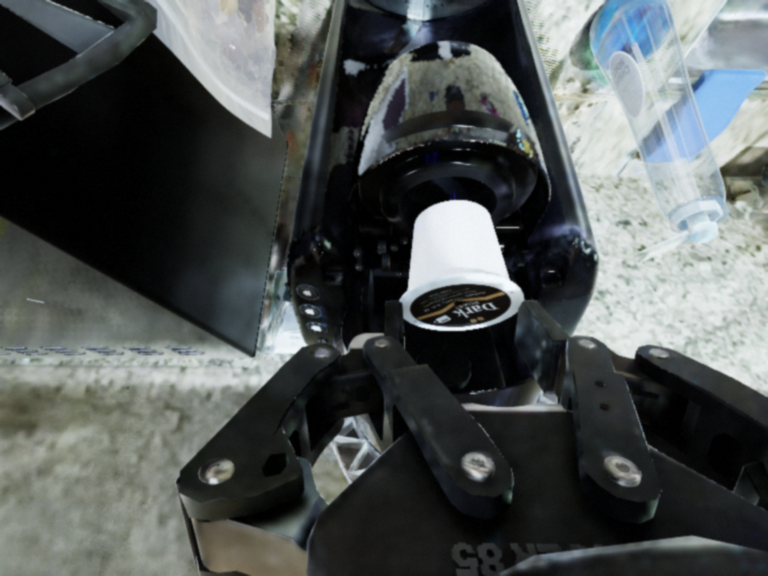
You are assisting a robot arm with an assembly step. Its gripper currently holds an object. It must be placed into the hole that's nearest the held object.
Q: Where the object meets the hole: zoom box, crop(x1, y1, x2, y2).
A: crop(350, 80, 590, 320)
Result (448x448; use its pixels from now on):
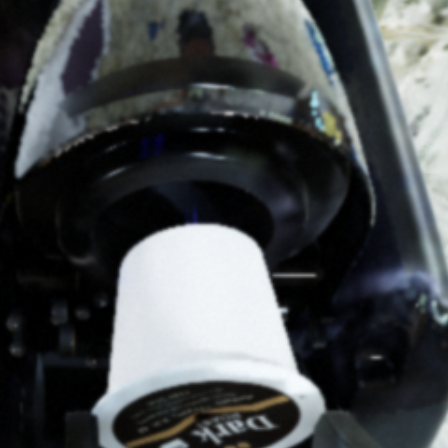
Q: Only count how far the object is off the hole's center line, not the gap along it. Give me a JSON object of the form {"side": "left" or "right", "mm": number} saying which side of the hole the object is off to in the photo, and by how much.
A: {"side": "right", "mm": 2.2}
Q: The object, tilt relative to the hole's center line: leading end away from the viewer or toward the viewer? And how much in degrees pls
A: 5° away
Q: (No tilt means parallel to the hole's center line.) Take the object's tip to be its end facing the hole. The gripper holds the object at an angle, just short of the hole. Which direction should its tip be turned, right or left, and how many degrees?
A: Right, 2 degrees
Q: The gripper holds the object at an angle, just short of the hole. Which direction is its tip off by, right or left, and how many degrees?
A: Left, 2 degrees
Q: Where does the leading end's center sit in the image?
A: (190, 271)
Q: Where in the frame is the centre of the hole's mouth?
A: (179, 239)
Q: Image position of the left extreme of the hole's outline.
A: (90, 248)
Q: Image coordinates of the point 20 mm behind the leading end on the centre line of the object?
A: (196, 338)
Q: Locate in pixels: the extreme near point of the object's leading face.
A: (187, 224)
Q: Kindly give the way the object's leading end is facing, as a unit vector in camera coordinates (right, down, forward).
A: [0.00, -0.88, 0.47]
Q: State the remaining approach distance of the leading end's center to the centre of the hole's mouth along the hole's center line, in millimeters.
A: 9.8 mm
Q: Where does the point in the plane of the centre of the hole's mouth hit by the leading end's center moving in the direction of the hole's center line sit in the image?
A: (188, 239)
